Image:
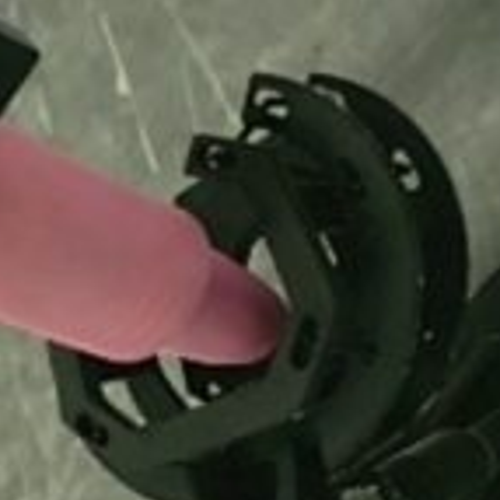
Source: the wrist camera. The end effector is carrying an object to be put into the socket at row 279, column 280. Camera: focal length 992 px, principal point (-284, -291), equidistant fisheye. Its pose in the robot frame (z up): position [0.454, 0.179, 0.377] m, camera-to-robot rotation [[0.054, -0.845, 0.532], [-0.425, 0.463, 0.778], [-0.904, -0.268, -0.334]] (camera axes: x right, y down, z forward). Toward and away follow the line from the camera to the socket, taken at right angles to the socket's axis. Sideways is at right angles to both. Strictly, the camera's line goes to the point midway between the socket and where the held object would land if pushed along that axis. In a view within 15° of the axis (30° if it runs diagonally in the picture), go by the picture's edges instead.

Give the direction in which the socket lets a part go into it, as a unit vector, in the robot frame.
[0.00, 0.00, -1.00]

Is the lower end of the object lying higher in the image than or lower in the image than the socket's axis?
Lower

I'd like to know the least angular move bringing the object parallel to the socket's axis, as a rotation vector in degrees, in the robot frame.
[4, -21, 0]

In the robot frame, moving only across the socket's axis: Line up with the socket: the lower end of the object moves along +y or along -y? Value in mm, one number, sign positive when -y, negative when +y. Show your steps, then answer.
Move toward the bottom of the picture ≈ -10.2 mm, along [-0.99, -0.10, 0.00]
Move to the far side ≈ 11.9 mm, along [-0.10, 0.99, 0.00]
y: -10.2 × -0.1 + 11.9 × 0.99 = 12.8 mm
Answer: -12.8

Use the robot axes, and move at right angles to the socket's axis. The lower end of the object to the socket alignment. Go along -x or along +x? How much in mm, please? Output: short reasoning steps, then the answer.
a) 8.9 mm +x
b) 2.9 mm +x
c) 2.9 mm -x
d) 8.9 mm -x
Move toward the bottom of the picture ≈ -10.2 mm, along [-0.99, -0.10, 0.00]
Move to the far side ≈ 11.9 mm, along [-0.10, 0.99, 0.00]
x: -10.2 × -0.99 + 11.9 × -0.1 = 8.9 mm
Answer: a

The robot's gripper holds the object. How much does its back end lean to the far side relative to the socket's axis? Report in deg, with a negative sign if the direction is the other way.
2

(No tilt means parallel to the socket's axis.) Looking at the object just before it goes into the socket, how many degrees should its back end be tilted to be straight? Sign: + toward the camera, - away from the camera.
+2°

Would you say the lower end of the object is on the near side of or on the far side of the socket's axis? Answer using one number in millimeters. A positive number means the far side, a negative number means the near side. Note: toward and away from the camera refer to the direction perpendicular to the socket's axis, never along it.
-11.9

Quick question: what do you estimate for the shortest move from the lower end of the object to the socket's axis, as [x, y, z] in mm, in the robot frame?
[8.9, 12.9, 0.0]
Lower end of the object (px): (259, 327)
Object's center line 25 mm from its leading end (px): (184, 299)
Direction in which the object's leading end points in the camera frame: [0.85, 0.52, 0.06]
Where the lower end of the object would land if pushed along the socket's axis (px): (326, 310)
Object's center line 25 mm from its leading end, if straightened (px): (186, 344)
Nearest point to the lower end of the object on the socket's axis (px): (211, 292)
